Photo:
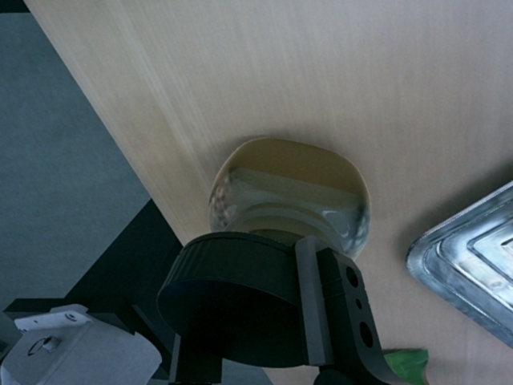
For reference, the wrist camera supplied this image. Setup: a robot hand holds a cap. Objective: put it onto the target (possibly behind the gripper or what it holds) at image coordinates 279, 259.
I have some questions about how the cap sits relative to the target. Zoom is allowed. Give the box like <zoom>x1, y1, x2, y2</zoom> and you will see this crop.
<zoom>130, 85, 430, 385</zoom>
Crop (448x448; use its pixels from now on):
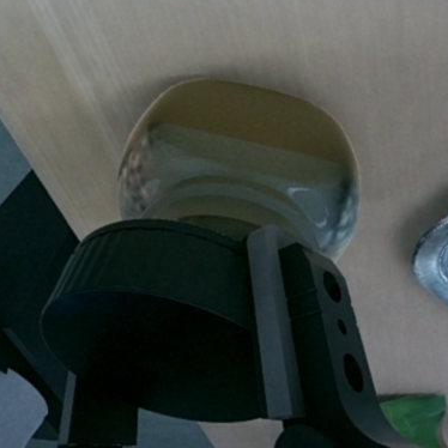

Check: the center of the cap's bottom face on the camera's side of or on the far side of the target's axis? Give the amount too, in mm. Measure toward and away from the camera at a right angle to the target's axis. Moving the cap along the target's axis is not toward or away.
6 mm to the camera's side

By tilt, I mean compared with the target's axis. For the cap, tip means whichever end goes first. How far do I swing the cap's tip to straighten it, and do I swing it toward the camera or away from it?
5°, away from the camera

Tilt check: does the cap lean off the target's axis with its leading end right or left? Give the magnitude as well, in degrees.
1° right

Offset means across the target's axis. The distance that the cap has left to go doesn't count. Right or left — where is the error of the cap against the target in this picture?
Left

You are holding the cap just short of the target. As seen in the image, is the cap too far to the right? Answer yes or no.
No
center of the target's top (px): (223, 260)
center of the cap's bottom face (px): (179, 297)
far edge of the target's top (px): (210, 315)
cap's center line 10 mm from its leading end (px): (170, 330)
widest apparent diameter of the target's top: 191 px
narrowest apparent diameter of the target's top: 131 px
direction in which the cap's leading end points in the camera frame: [0.21, -0.62, 0.76]
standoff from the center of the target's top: 22 mm
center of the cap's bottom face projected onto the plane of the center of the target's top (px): (193, 241)
